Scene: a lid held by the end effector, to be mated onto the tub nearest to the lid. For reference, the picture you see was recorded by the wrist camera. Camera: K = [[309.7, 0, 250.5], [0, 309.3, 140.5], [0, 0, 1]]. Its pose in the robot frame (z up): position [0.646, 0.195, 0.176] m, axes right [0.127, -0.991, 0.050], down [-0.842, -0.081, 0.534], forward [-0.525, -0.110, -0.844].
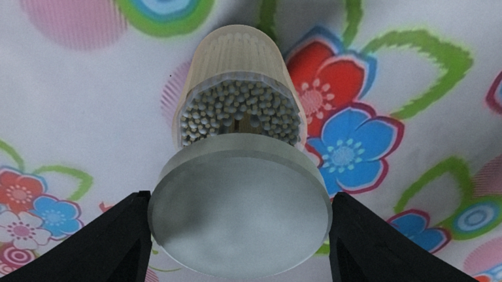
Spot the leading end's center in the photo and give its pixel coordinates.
(241, 205)
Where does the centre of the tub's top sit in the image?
(240, 136)
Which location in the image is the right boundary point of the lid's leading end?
(327, 203)
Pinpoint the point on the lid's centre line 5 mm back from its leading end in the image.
(241, 216)
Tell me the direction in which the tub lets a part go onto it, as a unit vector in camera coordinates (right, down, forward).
[-0.05, -0.53, 0.84]
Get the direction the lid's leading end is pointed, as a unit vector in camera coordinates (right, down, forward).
[-0.02, -0.55, 0.84]
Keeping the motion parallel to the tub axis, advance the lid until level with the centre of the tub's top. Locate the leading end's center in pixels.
(239, 151)
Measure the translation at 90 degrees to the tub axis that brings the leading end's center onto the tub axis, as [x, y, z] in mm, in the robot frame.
[7.1, 0.5, 0.0]
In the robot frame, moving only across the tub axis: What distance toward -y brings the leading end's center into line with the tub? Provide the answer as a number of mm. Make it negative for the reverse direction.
-0.5
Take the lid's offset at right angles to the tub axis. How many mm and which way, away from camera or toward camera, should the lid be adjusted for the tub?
7.1 mm toward the camera.
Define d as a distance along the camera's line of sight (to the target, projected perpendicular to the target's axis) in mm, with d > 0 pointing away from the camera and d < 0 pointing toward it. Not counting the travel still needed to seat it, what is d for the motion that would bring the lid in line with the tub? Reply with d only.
-7.1
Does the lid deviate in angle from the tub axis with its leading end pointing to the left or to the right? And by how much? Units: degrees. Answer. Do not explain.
right, 1.6°
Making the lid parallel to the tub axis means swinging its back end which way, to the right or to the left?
right
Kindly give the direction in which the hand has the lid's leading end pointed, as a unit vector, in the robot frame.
[0.02, -0.03, -1.00]
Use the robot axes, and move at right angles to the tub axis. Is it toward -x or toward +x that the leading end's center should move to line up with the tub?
+x
